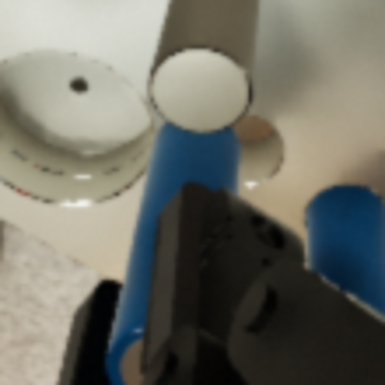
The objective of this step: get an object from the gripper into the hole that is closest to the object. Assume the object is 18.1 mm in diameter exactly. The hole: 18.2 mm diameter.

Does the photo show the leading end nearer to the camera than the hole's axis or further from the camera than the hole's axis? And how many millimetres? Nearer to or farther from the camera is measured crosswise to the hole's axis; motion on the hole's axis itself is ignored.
1.8 mm nearer
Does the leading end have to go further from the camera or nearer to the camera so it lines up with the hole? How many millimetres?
1.8 mm further
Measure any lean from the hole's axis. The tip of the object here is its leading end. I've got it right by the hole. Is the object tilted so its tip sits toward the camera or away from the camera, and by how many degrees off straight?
Tip away from the camera, 6°
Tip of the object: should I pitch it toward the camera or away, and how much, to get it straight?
Toward, 6°
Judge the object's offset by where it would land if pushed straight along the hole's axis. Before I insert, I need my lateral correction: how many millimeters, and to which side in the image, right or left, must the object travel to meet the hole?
9.0 mm, right
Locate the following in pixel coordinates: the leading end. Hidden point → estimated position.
[197, 147]
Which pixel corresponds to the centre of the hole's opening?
[239, 150]
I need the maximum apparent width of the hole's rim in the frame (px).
87
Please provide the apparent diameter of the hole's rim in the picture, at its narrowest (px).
70
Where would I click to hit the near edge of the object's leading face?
[201, 109]
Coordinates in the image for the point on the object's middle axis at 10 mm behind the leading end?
[193, 172]
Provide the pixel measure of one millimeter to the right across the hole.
4.7
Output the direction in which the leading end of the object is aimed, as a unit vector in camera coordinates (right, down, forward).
[0.00, -0.40, 0.92]
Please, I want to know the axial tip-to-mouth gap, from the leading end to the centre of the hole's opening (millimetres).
3.1
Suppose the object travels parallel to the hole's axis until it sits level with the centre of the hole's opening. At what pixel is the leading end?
[198, 138]
